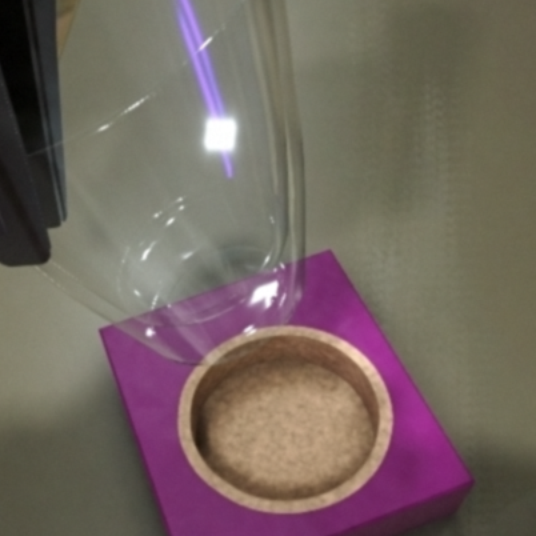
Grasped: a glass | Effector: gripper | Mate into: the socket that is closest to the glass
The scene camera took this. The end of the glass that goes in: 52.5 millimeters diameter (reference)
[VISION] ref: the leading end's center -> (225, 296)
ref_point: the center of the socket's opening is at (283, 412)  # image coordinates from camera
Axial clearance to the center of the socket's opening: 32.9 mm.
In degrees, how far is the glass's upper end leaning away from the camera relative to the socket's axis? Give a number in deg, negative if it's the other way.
4
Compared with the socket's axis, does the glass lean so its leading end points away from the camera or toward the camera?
Toward
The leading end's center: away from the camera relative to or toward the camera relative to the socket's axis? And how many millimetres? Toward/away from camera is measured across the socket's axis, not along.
Away, 17.9 mm
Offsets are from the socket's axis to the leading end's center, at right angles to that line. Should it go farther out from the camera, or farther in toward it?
Farther in toward the camera, 17.9 mm.
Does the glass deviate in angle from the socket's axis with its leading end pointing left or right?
Right
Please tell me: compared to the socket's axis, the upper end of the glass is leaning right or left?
Left
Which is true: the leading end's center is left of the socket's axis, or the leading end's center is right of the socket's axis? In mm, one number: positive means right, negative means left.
-14.3
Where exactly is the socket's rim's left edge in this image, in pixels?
(189, 417)
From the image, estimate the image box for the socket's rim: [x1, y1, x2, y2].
[190, 335, 379, 500]
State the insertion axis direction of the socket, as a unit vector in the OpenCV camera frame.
[0.09, 0.49, 0.87]
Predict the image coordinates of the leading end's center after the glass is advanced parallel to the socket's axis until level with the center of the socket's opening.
(233, 364)
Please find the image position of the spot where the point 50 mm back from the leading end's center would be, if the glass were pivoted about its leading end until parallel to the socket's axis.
(206, 136)
